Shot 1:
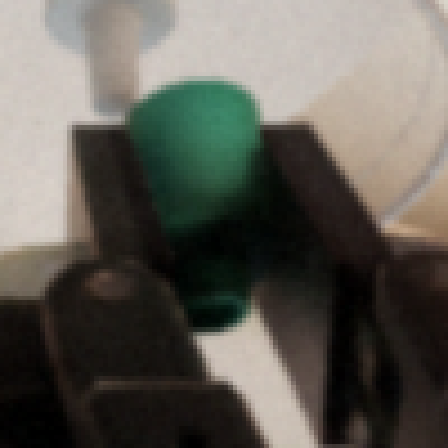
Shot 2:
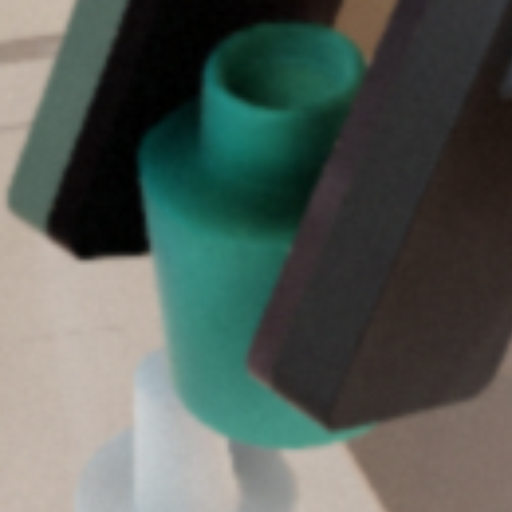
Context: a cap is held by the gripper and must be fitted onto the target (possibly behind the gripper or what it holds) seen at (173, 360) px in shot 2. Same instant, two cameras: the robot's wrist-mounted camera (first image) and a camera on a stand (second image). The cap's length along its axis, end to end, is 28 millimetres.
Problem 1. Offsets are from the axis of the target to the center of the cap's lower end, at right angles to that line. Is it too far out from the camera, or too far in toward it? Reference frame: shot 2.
Too far in toward the camera, 3.4 mm.
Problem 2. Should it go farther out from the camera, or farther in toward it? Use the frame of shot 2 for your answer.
Farther out from the camera, 3.4 mm.
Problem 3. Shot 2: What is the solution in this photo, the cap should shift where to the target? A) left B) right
A
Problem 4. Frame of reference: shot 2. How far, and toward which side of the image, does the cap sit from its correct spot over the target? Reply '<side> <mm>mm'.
right 8.9mm
